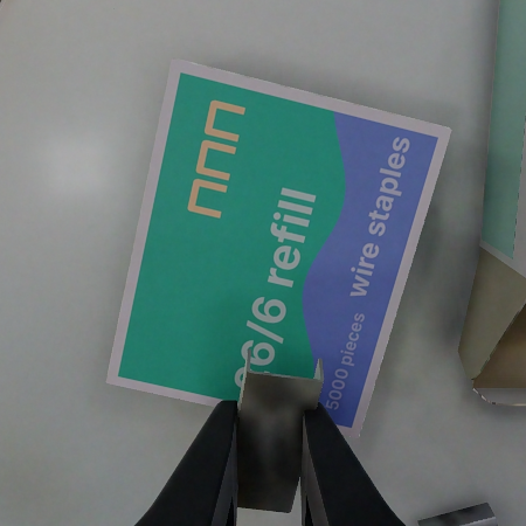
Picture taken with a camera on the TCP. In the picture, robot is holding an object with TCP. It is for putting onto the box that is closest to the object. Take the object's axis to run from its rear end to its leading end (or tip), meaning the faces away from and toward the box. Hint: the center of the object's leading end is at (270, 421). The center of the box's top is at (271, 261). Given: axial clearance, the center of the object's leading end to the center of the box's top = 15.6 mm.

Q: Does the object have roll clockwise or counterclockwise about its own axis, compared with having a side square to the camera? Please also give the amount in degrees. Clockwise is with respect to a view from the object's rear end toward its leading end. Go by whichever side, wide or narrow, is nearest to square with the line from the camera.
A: Clockwise, 9°

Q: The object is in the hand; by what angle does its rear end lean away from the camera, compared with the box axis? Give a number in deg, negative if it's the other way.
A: 14

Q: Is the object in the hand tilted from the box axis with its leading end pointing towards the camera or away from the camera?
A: Towards

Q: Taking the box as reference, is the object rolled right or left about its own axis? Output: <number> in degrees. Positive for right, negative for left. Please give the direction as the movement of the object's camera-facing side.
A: -5

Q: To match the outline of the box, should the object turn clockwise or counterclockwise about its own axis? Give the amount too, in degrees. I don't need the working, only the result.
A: Clockwise, 5°

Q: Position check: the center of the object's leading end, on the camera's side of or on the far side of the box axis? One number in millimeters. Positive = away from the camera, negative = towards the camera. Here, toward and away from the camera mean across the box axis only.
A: 24.9

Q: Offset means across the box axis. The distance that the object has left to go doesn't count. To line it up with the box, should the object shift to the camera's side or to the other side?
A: the camera's side
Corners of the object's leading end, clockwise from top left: (248, 348), (321, 358), (291, 485), (225, 478)
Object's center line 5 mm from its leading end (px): (270, 443)
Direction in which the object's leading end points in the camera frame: [0.00, -0.43, 0.90]
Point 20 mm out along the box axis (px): (271, 294)
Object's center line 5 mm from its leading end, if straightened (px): (270, 437)
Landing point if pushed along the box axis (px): (270, 381)
